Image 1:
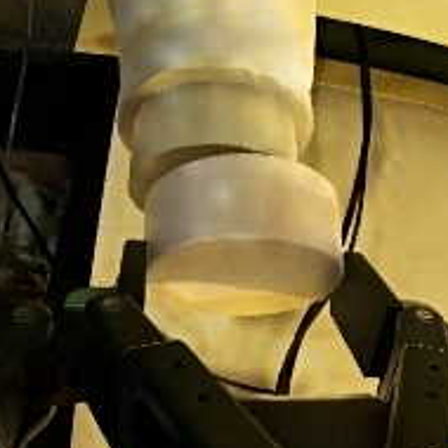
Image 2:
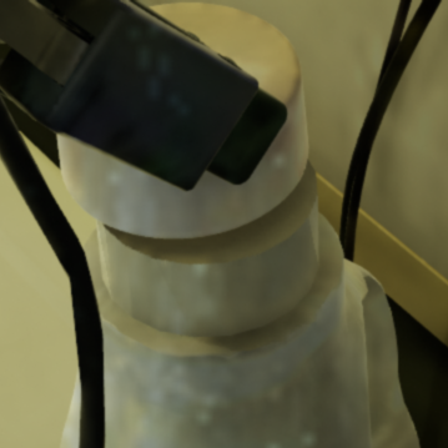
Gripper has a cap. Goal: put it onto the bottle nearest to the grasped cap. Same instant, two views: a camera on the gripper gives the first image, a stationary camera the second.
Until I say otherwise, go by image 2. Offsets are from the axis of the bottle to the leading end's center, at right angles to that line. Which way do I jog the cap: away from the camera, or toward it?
toward
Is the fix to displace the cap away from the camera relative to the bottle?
No
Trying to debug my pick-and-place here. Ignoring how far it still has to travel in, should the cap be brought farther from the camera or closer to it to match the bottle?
Closer
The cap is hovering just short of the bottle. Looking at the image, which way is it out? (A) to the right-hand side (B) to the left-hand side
B
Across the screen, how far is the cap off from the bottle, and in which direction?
4.5 mm to the left
